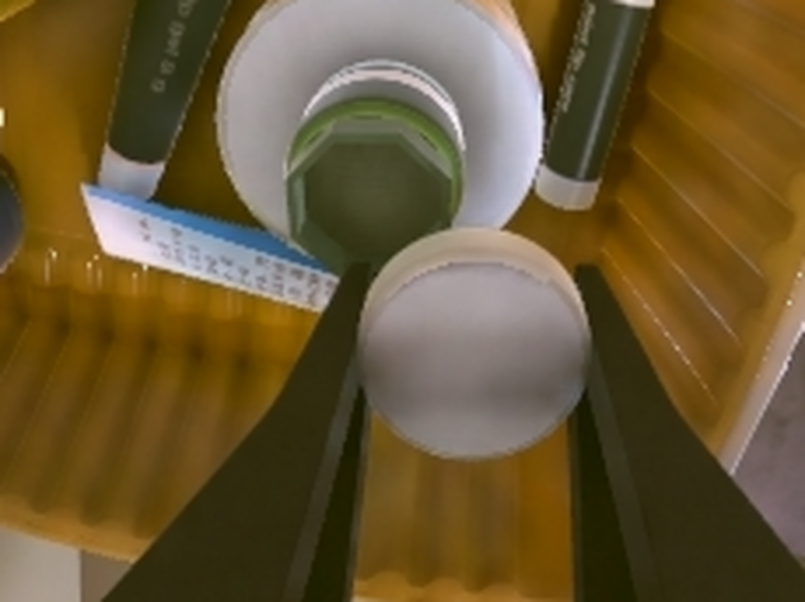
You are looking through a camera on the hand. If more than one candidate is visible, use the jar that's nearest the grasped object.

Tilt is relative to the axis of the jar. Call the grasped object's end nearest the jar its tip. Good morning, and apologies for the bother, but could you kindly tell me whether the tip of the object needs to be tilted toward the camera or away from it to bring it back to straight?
Toward

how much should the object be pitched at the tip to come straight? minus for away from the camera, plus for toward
+11°

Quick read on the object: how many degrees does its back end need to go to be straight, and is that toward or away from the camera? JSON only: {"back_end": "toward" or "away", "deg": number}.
{"back_end": "away", "deg": 11}

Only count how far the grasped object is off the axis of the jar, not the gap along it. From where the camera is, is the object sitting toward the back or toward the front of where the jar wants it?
back

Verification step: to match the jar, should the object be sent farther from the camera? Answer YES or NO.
NO

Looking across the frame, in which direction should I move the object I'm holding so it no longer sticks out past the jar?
To the left.

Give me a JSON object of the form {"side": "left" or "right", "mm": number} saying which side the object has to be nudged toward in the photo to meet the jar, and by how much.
{"side": "left", "mm": 16.5}

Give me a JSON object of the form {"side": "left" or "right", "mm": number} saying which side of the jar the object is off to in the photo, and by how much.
{"side": "right", "mm": 16.5}
